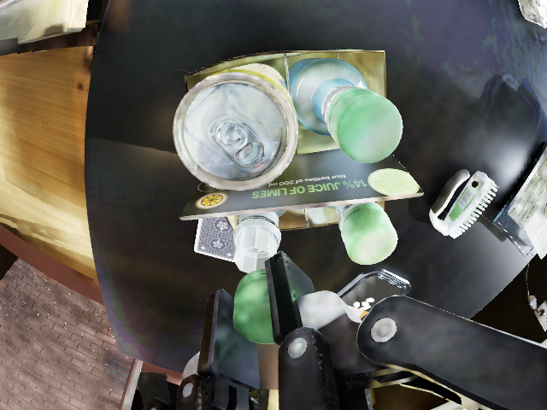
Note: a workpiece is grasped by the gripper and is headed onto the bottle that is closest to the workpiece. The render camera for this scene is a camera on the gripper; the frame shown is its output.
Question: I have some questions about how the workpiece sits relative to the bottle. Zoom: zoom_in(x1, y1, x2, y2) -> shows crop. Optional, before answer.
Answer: zoom_in(190, 230, 330, 370)
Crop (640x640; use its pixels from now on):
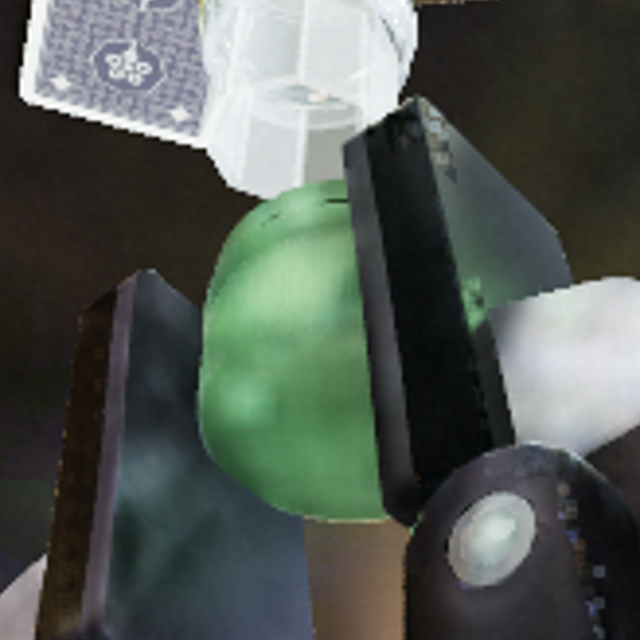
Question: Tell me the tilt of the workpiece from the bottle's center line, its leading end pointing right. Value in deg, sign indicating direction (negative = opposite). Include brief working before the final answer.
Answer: Leading end at x=351, y=286
10 mm back along its center line: x=353, y=361
If it were straight, that would be at x=348, y=377
The difference has a component of 3.6 px right
At about 11.76 px/mm, that's 3.6 / 11.76 = 0.3 mm
Its tail end leans asin(0.3 / 10) = 2° that way, so its leading end points left
So: -2
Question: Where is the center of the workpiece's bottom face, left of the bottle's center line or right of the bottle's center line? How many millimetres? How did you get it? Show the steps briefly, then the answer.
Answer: Leading end at x=351, y=286, bottle at x=297, y=144
Gap along the axis ≈ 19.5 mm
Pushed straight on, it lands at x=356, y=134
Its miss has a component of 57.9 px right
Scale that way ≈ 9.6 px/mm
Offset = 57.9 / 9.6 = 6.0 mm
So: right, 6.0 mm
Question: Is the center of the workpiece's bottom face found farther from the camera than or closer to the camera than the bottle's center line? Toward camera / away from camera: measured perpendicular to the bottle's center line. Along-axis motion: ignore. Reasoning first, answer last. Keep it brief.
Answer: Leading end at x=351, y=286, bottle at x=297, y=144
Gap along the axis ≈ 19.5 mm
Pushed straight on, it lands at x=356, y=134
Its miss has a component of 13.7 px closer to the camera
Scale that way ≈ 6.54 px/mm
Offset = 13.7 / 6.54 = 2.1 mm
So: closer
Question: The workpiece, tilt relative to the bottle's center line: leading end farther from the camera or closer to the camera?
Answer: farther
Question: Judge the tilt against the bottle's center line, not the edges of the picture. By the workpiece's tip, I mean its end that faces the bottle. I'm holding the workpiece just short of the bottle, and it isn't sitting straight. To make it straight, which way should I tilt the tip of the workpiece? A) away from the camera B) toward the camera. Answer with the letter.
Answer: B
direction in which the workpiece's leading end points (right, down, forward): [-0.04, -0.34, 0.94]
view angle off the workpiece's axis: 40 degrees
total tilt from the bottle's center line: 14 degrees
